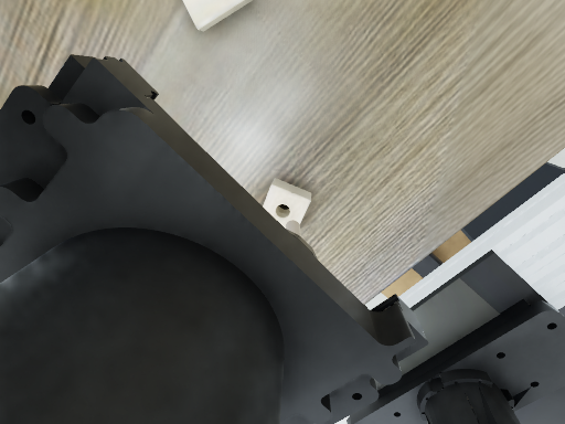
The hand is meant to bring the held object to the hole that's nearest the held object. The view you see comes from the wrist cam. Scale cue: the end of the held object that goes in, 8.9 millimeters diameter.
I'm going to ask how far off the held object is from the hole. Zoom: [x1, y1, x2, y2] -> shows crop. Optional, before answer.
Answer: [240, 150, 360, 270]
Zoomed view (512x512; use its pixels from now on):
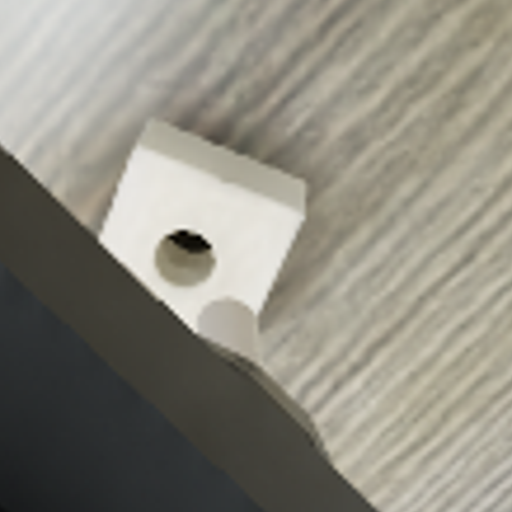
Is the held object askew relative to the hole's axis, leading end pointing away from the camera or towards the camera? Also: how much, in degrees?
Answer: Hard to tell from this view: somewhere between 12 deg towards and 20 deg away. A closer look or another angle would help.
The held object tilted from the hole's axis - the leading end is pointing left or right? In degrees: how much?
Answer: Hard to tell from this view: probably between 14 deg left and 15 deg right. I'd look again from closer, or from another side.
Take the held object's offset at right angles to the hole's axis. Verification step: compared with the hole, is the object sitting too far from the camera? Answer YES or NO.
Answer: NO
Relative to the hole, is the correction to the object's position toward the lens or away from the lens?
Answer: Away from the lens
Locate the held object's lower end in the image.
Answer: [226, 323]
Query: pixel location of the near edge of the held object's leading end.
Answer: [234, 296]
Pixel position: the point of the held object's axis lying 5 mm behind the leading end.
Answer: [227, 340]
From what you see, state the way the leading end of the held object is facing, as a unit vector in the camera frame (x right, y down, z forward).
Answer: [0.01, -0.44, 0.90]
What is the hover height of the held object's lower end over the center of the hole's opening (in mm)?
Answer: 24 mm
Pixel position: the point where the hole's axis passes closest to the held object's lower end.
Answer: [164, 323]
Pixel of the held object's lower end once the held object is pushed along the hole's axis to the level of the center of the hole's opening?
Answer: [240, 259]
